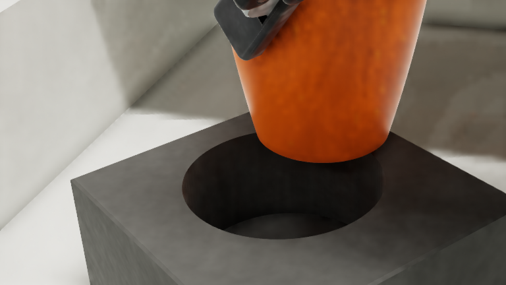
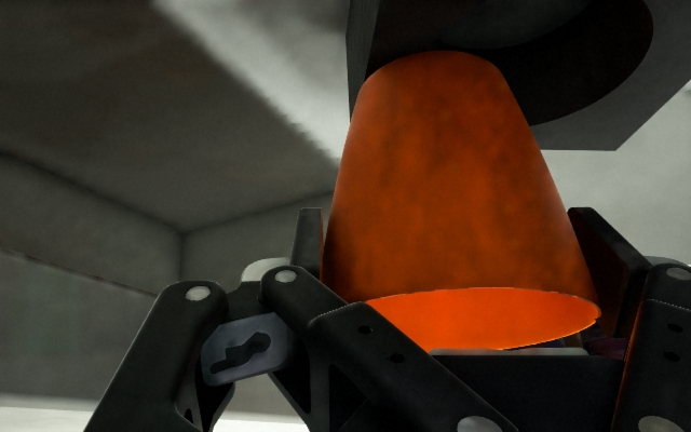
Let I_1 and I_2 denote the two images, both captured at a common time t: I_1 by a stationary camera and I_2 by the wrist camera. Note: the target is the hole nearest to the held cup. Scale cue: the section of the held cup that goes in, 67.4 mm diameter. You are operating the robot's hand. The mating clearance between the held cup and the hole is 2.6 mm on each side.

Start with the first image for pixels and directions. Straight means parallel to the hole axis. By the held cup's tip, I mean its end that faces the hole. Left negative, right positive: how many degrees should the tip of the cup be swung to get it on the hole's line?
2°

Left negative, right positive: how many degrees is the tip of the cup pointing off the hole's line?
-2°

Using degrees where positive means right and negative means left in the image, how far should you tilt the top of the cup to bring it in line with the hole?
-2°

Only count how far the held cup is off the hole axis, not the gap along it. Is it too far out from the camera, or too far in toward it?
Too far out from the camera, 29.7 mm.

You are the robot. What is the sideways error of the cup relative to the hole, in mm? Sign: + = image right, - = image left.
+15.1 mm
